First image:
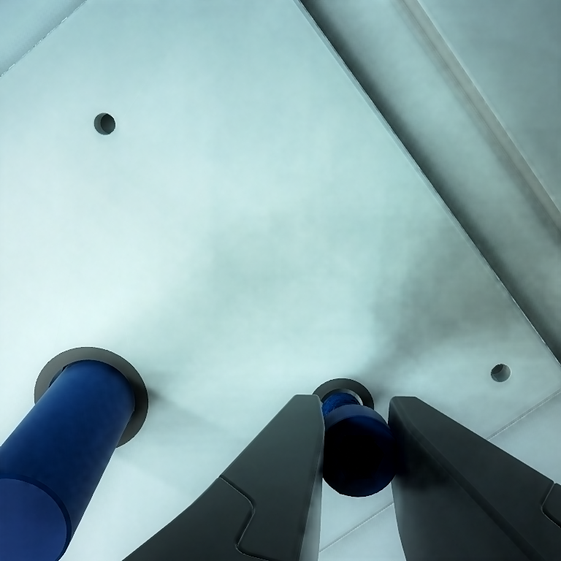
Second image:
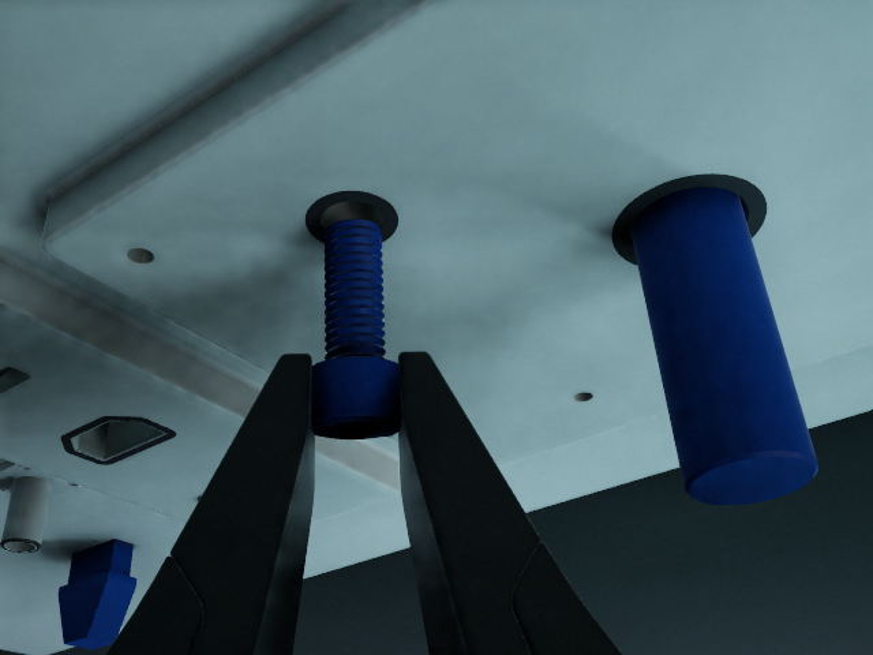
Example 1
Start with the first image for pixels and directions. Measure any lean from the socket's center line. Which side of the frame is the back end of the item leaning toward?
Right
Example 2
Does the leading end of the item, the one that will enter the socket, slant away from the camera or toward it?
away
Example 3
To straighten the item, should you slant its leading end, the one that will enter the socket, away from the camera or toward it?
toward
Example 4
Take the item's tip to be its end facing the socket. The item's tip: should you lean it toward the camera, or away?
toward
